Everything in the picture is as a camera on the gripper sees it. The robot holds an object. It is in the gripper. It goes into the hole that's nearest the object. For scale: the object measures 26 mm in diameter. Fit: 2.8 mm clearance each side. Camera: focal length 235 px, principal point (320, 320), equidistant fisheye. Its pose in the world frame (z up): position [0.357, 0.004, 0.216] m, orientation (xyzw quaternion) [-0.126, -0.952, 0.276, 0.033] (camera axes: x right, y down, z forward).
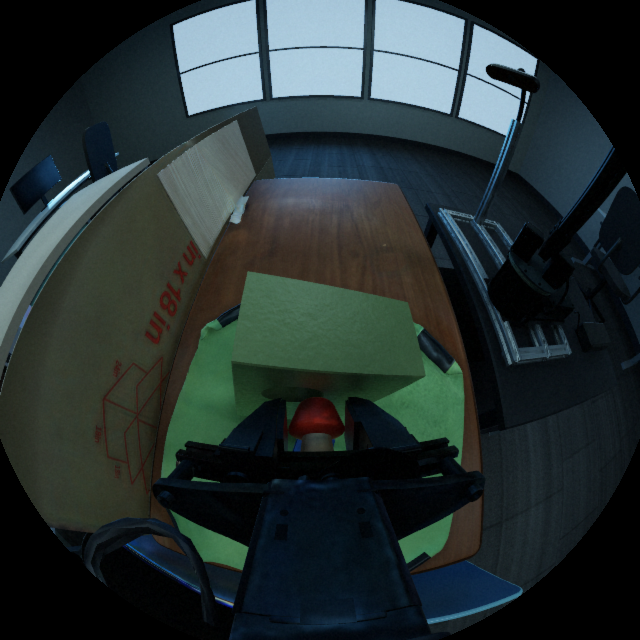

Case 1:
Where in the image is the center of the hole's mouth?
(292, 395)
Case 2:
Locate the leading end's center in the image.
(315, 401)
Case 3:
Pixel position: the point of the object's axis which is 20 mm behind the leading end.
(316, 439)
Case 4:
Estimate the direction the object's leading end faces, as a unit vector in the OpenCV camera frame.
[-0.03, -0.68, 0.73]
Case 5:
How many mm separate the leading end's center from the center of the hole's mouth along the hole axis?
3.3 mm
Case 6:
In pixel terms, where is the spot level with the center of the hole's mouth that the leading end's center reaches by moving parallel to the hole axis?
(315, 395)
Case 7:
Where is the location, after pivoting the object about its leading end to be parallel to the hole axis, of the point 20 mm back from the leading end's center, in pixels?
(316, 441)
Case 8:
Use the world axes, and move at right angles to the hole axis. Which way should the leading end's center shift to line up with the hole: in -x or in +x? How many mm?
+x, 11.3 mm
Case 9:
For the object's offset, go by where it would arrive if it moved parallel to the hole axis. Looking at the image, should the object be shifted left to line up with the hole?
Yes
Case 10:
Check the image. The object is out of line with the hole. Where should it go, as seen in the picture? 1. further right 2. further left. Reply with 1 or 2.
2
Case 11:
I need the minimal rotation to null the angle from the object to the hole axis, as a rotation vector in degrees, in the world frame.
[-14, 3, 0]
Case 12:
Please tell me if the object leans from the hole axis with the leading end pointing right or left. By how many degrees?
Right, 1°
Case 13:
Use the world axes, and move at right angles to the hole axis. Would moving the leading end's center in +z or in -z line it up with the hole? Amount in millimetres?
+z, 0.1 mm
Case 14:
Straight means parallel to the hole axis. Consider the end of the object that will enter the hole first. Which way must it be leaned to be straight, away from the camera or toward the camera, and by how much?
Toward the camera, 15°
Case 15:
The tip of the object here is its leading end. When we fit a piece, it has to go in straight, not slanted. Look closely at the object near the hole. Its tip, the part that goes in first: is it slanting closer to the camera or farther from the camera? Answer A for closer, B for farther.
B
